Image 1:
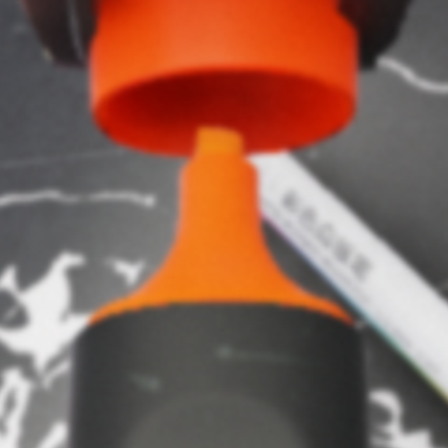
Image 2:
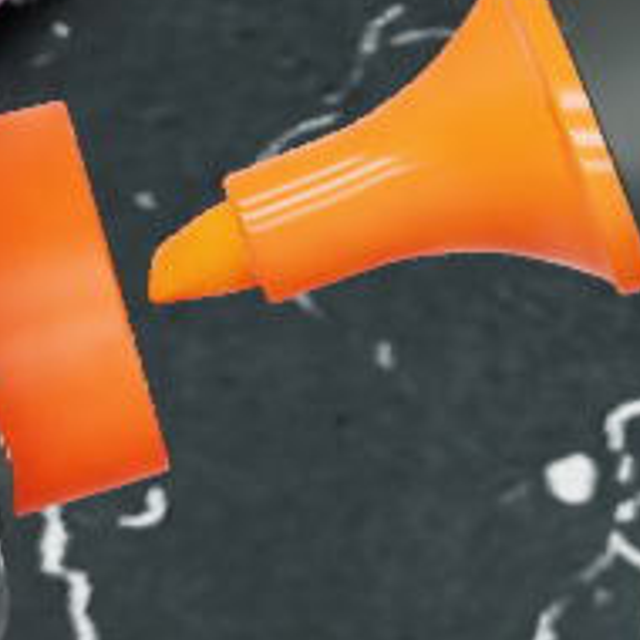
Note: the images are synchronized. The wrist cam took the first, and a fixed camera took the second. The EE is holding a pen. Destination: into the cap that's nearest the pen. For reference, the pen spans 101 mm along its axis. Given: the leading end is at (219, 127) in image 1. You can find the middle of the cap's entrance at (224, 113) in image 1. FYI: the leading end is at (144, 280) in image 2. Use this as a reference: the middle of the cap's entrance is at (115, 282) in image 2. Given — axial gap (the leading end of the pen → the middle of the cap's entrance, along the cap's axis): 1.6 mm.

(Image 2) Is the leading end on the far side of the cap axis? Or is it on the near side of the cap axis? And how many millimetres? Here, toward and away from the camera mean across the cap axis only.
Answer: Near side, 0.3 mm
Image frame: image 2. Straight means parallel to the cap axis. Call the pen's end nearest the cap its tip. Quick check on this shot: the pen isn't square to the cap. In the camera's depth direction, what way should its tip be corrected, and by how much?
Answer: Toward the camera, 4.6°
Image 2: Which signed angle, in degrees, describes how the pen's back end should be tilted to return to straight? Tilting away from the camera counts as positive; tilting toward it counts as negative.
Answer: +4.6°
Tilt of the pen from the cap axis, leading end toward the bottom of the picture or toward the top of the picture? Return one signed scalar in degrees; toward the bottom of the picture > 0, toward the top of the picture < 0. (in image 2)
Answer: 5.3
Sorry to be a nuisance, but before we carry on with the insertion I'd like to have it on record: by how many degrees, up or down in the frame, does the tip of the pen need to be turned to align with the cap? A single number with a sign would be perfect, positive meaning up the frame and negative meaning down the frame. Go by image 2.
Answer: +5.3°
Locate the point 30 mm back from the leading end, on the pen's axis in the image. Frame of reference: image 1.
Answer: (218, 377)
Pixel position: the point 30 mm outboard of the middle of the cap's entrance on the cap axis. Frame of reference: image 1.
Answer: (225, 380)
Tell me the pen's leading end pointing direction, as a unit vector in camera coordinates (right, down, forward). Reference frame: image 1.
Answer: [0.02, -0.87, 0.49]
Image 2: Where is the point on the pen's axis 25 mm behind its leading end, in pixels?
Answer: (550, 127)
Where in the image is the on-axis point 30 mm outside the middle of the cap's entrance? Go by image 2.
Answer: (613, 144)
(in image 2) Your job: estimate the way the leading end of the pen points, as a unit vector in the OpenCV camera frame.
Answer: [-0.94, 0.35, 0.00]
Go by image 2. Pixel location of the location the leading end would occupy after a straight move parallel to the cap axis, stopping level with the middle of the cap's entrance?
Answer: (117, 288)
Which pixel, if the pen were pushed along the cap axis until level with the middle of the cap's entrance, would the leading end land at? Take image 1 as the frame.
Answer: (219, 114)
